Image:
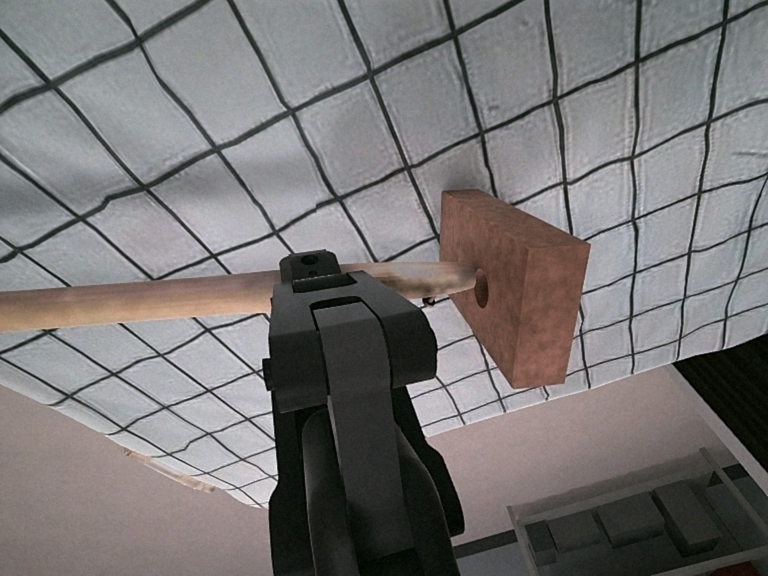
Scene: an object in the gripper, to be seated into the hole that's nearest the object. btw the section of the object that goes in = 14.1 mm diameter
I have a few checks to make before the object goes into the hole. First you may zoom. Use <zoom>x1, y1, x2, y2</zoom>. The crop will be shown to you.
<zoom>340, 190, 520, 370</zoom>
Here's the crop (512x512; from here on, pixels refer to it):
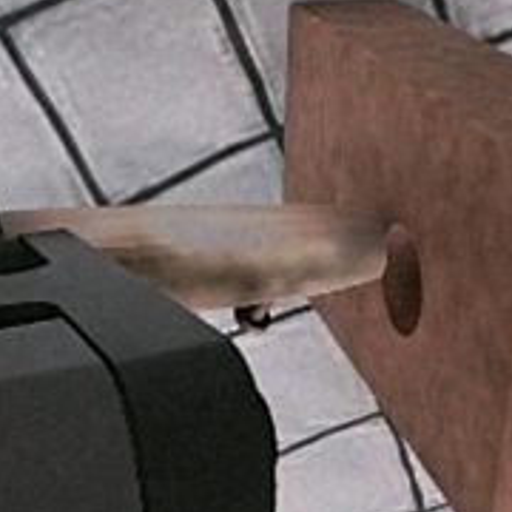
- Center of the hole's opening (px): x=400, y=280
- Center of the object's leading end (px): x=375, y=244
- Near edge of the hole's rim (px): x=422, y=279
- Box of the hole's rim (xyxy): [380, 223, 422, 337]
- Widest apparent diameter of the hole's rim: 114 px
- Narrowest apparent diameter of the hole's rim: 41 px
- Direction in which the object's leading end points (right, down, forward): [0.99, -0.08, 0.11]
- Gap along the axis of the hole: 2 mm
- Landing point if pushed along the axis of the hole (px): x=387, y=243
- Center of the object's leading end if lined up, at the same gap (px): x=389, y=281
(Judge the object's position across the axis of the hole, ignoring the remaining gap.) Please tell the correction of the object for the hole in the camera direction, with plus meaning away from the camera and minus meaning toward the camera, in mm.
-5 mm
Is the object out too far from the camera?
Yes
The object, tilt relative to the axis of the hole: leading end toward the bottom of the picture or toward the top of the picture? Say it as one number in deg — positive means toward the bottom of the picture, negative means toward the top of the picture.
0
